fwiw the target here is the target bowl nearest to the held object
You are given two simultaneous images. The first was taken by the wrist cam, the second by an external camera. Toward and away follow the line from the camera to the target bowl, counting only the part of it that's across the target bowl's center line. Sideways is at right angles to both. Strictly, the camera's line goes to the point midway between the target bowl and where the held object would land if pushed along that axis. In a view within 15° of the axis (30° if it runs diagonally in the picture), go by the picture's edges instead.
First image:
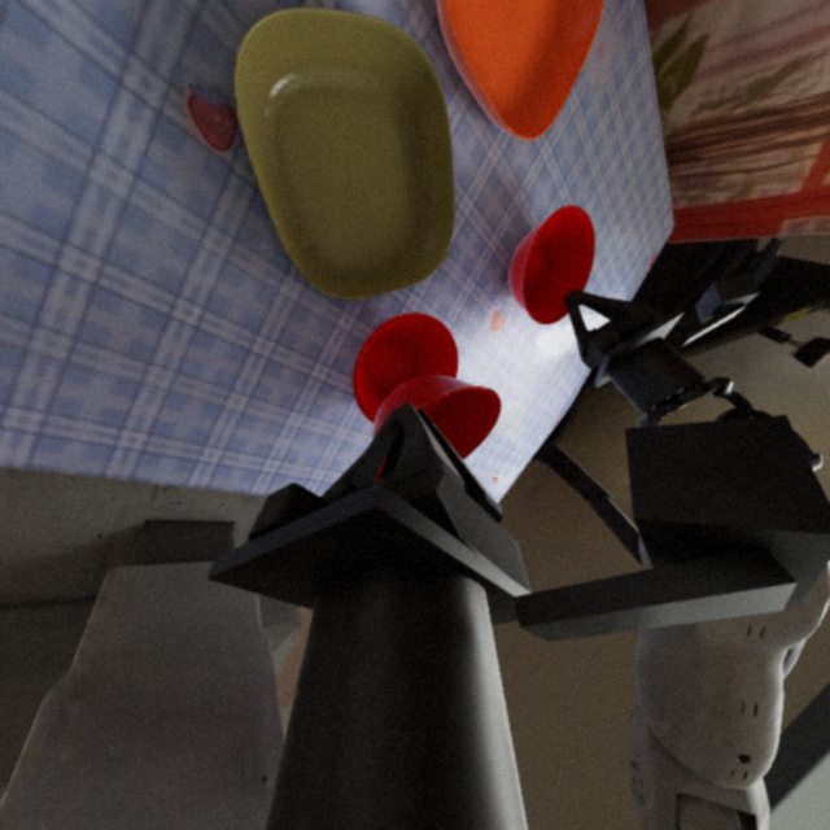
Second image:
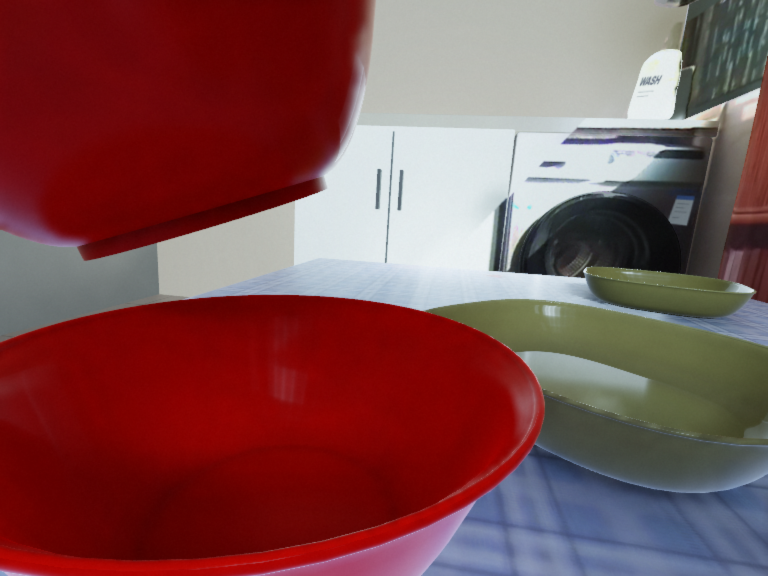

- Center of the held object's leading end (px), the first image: [410, 402]
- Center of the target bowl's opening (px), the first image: [410, 376]
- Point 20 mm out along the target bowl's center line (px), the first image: [422, 383]
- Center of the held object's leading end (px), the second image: [217, 219]
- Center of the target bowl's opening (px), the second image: [277, 347]
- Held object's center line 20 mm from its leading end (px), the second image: [181, 131]
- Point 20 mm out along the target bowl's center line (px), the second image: [278, 258]
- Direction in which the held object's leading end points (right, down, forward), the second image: [0.26, 0.91, 0.31]
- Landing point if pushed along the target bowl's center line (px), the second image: [219, 330]
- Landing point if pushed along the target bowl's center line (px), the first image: [395, 390]
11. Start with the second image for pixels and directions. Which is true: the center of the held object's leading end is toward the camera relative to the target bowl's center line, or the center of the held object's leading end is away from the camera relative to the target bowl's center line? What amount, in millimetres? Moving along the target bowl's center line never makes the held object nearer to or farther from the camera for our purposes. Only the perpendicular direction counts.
15 mm away
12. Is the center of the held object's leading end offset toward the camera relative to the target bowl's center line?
No
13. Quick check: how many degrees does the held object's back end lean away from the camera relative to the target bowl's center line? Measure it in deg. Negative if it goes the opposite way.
-2
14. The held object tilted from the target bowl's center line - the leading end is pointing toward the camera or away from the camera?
Away
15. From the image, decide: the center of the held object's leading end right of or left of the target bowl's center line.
Left
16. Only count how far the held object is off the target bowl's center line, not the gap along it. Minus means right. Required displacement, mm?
-13 mm
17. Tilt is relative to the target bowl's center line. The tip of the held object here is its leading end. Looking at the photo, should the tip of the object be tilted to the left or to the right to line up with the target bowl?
To the left.
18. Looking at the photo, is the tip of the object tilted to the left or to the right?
To the right.
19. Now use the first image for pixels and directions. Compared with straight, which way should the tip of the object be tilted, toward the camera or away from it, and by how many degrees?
Away from the camera, 13°
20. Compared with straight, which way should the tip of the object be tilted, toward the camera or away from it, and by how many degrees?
Away from the camera, 13°
